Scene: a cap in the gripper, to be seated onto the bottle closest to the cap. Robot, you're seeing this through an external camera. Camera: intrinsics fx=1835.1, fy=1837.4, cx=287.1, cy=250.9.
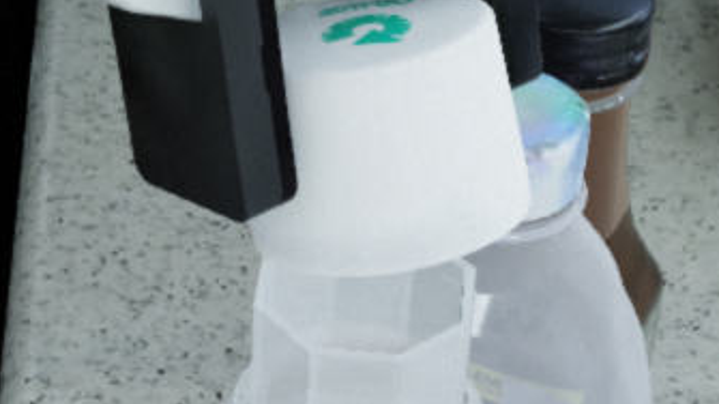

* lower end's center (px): (391, 217)
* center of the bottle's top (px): (366, 286)
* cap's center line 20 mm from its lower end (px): (362, 56)
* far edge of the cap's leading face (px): (402, 163)
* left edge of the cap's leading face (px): (252, 236)
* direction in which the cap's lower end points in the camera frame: [0.18, 0.90, 0.40]
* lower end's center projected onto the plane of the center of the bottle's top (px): (385, 285)
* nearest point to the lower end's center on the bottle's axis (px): (371, 218)

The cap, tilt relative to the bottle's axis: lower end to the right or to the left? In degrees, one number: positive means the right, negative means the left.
13.4

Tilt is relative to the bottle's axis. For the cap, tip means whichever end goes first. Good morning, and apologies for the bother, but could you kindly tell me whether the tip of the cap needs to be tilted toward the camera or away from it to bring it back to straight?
Away

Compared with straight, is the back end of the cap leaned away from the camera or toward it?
Away from the camera

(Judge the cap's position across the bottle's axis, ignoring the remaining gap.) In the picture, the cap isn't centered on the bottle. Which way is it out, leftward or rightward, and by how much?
Rightward, 2.3 mm

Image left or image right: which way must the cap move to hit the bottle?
Image left

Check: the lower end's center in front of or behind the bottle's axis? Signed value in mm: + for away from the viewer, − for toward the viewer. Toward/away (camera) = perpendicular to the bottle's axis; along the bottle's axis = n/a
0.5
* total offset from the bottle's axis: 2.3 mm
